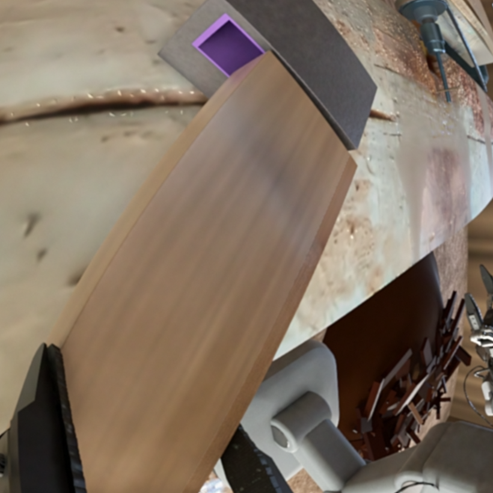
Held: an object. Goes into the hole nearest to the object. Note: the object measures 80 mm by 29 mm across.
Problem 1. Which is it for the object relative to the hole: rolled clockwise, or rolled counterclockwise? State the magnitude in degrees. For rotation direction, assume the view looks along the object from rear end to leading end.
0°

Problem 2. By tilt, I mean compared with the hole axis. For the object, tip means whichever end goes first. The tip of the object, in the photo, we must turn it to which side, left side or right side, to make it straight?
left

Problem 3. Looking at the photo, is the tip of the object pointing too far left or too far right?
It's pointing too far right.

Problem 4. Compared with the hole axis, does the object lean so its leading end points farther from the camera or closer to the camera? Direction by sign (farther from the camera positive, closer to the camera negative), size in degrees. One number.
3

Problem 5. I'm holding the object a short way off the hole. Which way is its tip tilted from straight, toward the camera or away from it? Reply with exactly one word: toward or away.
away

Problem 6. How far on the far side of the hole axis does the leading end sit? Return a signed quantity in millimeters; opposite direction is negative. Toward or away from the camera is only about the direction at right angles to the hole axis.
4

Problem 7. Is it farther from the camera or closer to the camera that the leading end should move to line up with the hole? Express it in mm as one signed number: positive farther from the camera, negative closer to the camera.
-4
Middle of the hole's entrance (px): (267,87)
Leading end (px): (298,118)
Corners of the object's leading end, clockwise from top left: (232,72), (269,49), (357,165), (318,172)
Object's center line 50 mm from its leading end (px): (258,188)
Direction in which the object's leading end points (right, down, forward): [0.45, -0.83, 0.31]
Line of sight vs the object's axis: 46°
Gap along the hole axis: 5 mm
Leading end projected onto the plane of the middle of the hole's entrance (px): (302,112)
